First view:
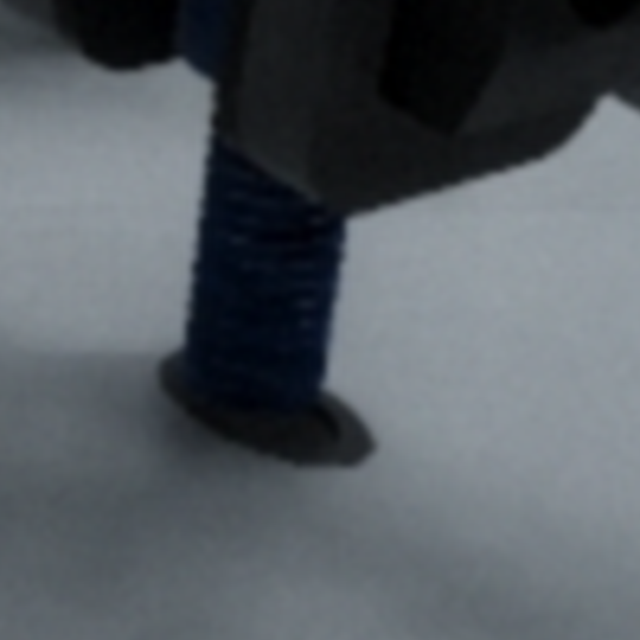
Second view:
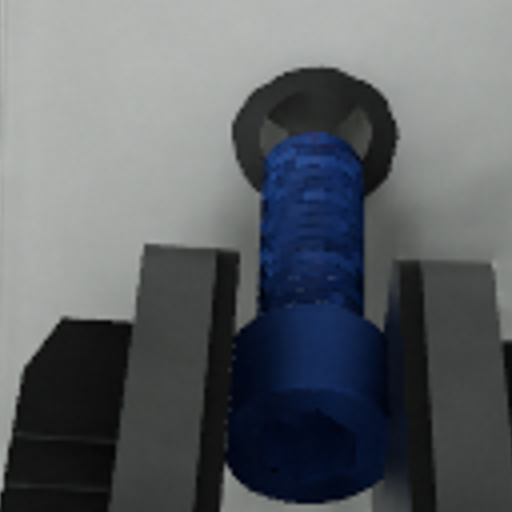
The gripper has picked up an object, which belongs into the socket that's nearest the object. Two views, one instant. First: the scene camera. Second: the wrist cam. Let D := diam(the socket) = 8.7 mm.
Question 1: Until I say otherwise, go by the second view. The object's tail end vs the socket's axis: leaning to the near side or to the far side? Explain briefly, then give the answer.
Leading end at (313, 170)
20 mm back along its center line: (310, 362)
If it were straight, that would be at (329, 300)
The difference has a component of 64.9 px to the far side
At about 12.3 px/mm, that's 64.9 / 12.3 = 5.3 mm
Its tail end leans asin(5.3 / 20) = 15° that way, so its leading end points to the near side
=> far side
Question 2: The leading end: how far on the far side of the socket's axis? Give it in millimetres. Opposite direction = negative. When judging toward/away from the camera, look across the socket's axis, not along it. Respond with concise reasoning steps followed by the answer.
The second view: leading end at (313, 170), socket at (316, 140)
The first view: leading end at (251, 382), socket at (266, 405)
Let g be the gap along the axis, d the offset away from the second view's camera, and s the offset to the right in the second view
s ≈ -0.5 mm
In the second view it looks 2.3 mm out along the axis: 0.45 g + 0.89 d = 2.3
In the first view it looks 0.9 mm out along the axis: 0.93 g - 0.33 d - 0.17 s = 0.9
Solving: g = 1.5 mm, d = 1.8 mm
=> 1.8
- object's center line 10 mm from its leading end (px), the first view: (272, 223)
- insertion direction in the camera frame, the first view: [-0.34, 0.90, 0.27]
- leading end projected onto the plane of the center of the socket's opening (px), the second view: (312, 161)
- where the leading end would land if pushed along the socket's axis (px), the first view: (242, 406)
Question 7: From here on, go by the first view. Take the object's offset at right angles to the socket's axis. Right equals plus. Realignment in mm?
1.2 mm
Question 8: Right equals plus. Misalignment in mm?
-1.2 mm
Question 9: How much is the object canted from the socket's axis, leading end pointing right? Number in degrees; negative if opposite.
12
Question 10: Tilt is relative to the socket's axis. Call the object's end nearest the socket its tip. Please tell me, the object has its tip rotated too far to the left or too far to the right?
Too far to the right.
